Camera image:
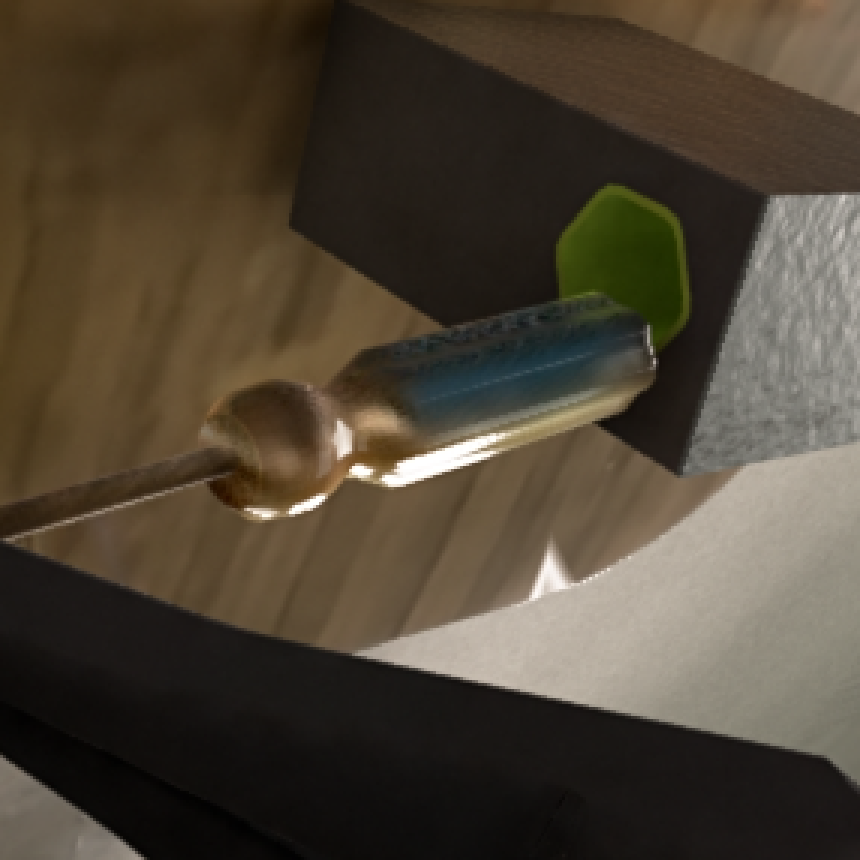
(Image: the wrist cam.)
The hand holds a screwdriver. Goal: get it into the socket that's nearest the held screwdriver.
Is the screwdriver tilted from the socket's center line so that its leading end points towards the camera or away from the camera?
Away
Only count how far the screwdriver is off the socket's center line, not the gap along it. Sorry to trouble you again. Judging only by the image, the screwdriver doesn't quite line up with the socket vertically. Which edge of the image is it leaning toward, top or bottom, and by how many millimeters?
Bottom, 8 mm
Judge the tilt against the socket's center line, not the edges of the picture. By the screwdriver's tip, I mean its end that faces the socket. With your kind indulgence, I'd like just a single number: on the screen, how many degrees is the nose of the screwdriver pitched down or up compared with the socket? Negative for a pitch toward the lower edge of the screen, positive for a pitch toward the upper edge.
+6°
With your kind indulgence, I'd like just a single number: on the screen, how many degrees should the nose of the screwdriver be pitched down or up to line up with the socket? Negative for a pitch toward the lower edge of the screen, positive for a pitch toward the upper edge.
-6°
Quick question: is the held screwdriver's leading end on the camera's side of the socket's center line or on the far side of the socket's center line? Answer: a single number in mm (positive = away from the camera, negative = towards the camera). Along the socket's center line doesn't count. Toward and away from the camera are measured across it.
-1
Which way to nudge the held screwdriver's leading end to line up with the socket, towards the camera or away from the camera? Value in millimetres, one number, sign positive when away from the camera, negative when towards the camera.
1
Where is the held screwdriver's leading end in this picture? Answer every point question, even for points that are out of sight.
(623, 347)
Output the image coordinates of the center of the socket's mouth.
(620, 279)
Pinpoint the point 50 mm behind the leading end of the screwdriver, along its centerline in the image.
(279, 447)
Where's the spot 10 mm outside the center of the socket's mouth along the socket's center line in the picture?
(559, 283)
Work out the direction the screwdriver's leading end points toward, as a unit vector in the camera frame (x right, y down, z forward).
[0.72, -0.19, 0.67]
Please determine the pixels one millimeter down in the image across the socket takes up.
8.8
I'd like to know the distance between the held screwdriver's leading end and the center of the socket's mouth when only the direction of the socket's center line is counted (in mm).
2 mm
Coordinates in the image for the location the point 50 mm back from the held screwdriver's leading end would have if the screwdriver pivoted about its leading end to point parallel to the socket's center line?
(262, 389)
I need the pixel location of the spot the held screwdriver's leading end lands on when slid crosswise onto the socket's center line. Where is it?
(608, 279)
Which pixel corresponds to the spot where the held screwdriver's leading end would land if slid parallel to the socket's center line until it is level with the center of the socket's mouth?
(635, 345)
